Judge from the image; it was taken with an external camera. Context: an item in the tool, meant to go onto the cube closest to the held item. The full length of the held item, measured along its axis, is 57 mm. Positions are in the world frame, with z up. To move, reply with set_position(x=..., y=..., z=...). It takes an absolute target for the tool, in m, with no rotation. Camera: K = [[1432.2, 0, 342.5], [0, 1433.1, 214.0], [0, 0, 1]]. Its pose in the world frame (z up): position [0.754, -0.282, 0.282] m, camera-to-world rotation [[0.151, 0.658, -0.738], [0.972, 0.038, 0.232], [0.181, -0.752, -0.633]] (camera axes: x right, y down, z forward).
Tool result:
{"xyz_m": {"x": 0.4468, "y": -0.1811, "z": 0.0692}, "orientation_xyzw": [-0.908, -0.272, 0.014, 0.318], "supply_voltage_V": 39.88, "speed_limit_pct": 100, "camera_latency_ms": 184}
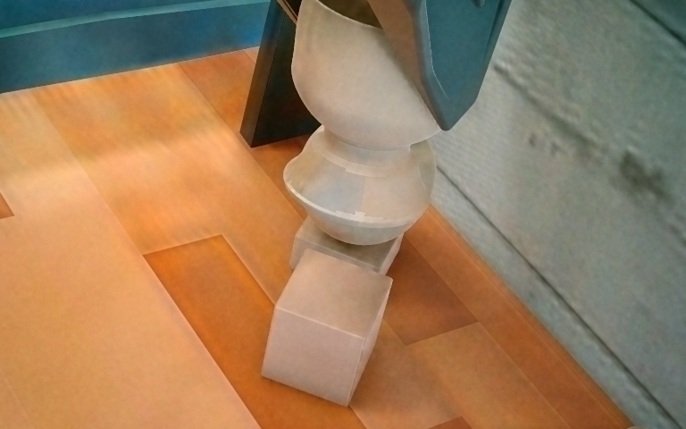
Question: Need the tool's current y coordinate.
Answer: -0.1811

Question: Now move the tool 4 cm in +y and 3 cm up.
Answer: set_position(x=0.4468, y=-0.1411, z=0.0992)

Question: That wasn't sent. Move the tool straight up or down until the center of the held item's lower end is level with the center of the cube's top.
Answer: set_position(x=0.4468, y=-0.1811, z=0.0301)
